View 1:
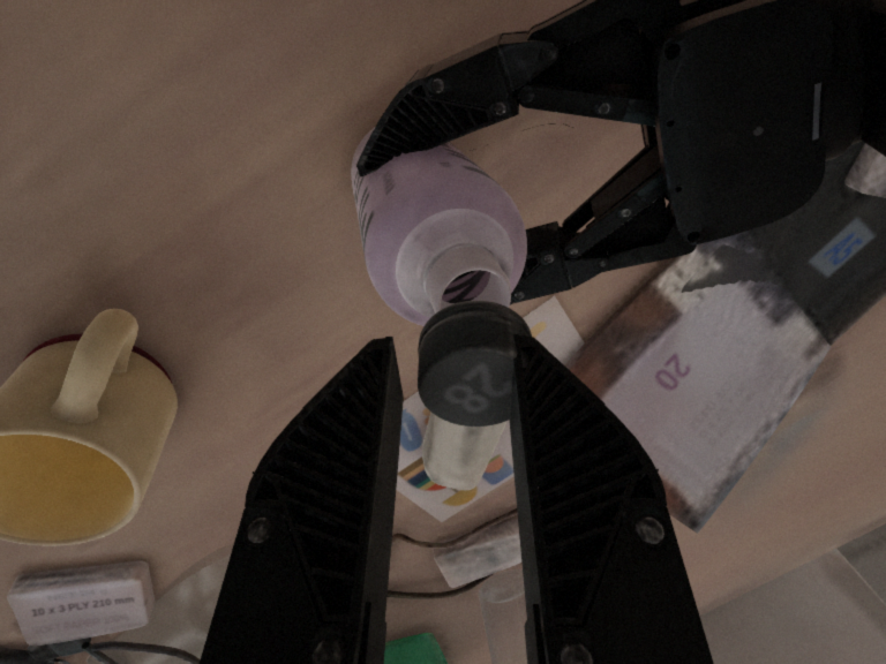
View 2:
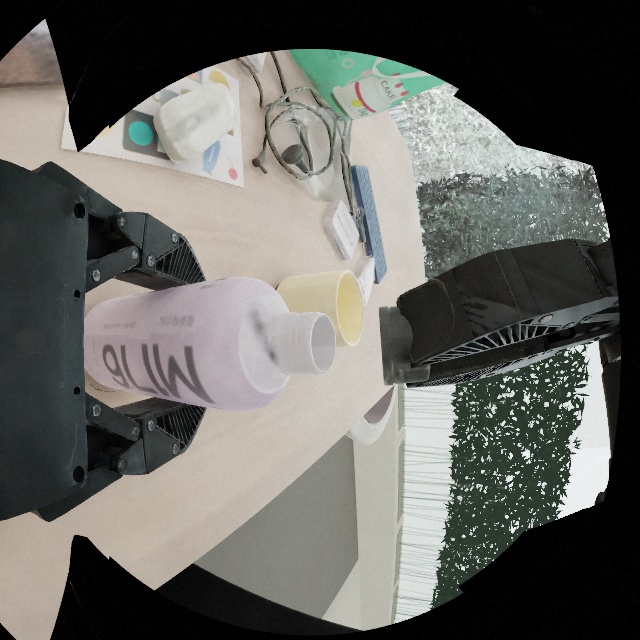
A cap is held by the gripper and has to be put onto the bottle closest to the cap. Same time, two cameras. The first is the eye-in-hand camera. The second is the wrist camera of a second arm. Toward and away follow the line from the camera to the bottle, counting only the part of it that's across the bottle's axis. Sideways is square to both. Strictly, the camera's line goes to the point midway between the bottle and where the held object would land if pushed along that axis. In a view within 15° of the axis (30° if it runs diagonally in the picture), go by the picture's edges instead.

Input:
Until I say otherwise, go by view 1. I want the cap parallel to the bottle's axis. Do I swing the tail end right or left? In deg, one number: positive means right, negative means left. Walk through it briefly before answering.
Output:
Leading end at (475, 344)
10 mm back along its center line: (476, 370)
If it were straight, that would be at (485, 365)
The difference has a component of 10.4 px left
At about 3.92 px/mm, that's 10.4 / 3.92 = 2.7 mm
Its tail end leans asin(2.7 / 10) = 16° that way, so its leading end points right
Answer: +16

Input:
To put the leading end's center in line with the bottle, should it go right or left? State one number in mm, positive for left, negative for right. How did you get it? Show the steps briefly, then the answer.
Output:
Leading end at (475, 344), bottle at (474, 301)
Gap along the axis ≈ 22.1 mm
Pushed straight on, it lands at (456, 306)
Its miss has a component of 17.8 px left
Scale that way ≈ 3.22 px/mm
Offset = 17.8 / 3.22 = 5.5 mm
Answer: -5.5
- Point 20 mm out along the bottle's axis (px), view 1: (493, 335)
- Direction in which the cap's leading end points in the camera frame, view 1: [0.02, -0.65, 0.76]
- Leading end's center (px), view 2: (381, 346)
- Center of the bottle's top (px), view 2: (324, 343)
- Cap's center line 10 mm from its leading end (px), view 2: (407, 344)
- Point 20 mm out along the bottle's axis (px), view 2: (372, 342)
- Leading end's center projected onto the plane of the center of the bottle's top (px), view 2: (330, 346)

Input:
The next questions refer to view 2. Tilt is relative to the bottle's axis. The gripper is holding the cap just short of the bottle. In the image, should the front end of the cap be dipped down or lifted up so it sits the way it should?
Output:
up

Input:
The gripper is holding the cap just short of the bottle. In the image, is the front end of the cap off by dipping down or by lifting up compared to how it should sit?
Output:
down
